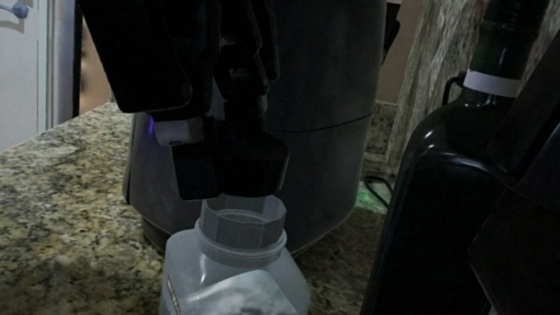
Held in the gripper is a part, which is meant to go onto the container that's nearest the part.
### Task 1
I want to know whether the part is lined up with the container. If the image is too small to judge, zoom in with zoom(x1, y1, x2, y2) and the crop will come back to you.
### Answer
zoom(100, 95, 320, 315)
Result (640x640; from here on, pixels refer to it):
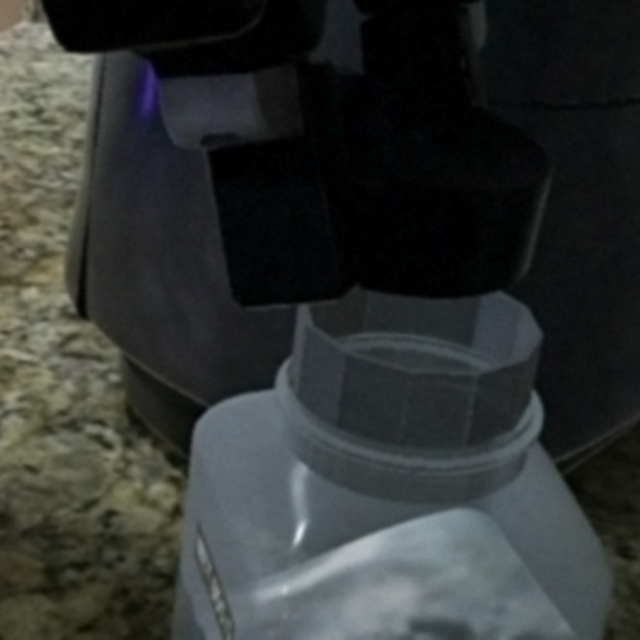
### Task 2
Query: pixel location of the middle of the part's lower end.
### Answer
[378, 226]
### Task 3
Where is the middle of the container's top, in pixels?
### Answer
[422, 315]
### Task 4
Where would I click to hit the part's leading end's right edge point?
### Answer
[529, 260]
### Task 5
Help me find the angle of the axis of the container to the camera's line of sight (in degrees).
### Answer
65
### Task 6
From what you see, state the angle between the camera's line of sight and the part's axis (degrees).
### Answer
67
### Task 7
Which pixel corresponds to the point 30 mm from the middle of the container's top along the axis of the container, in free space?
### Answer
[444, 177]
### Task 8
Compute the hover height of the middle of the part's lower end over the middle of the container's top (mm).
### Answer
27
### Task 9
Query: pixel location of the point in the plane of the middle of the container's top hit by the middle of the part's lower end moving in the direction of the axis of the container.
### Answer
[358, 362]
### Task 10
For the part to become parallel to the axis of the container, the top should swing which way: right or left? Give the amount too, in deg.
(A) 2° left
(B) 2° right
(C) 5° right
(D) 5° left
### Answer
D
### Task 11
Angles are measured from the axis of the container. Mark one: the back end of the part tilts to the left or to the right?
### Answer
right
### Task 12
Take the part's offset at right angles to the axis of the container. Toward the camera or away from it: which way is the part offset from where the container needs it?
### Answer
Toward
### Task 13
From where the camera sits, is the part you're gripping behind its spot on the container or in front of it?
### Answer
In front
